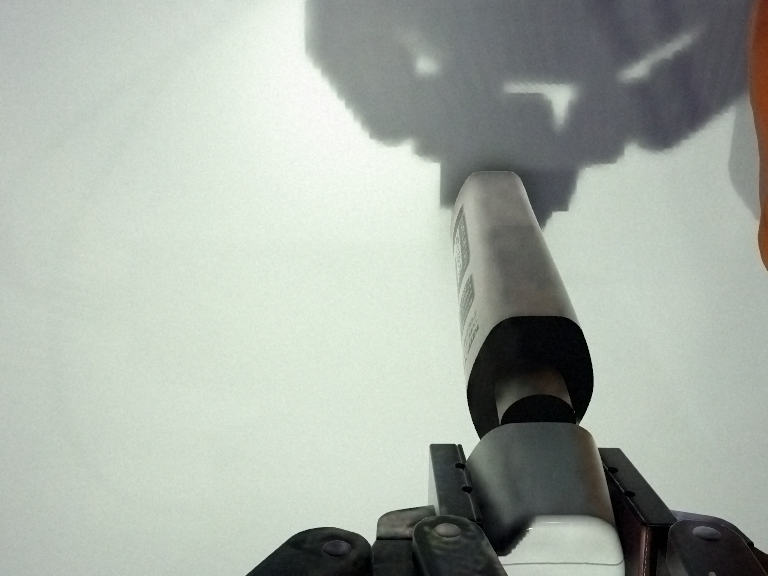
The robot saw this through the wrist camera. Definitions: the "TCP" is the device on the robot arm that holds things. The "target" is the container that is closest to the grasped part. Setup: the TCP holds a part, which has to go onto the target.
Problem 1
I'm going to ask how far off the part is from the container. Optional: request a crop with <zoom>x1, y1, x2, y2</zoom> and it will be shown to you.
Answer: <zoom>370, 266, 680, 576</zoom>
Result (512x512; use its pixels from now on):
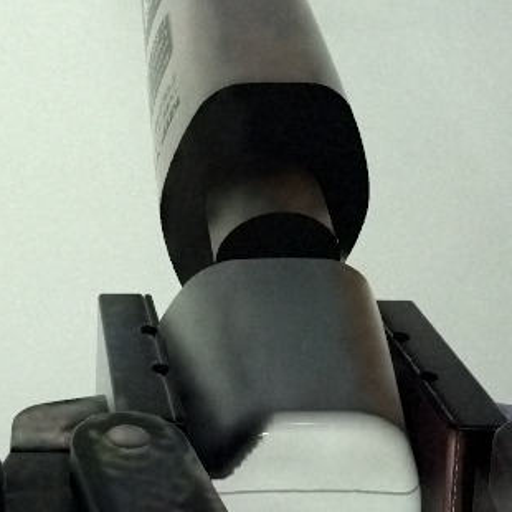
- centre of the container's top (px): x=277, y=261
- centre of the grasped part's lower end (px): x=261, y=374
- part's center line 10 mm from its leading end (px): x=273, y=442
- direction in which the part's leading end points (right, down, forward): [0.00, -0.61, 0.79]
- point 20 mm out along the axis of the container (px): x=303, y=364
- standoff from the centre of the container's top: 20 mm
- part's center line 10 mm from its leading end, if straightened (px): x=273, y=435
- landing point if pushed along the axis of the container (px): x=239, y=268

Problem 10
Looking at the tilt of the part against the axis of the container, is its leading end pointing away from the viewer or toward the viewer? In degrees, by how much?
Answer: 7 degrees toward

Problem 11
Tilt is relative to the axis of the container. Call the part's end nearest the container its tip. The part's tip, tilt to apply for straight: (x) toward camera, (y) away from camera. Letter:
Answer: y

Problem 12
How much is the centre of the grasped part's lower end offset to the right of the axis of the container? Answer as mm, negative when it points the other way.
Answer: -6

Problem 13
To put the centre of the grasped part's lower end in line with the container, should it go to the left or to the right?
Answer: right
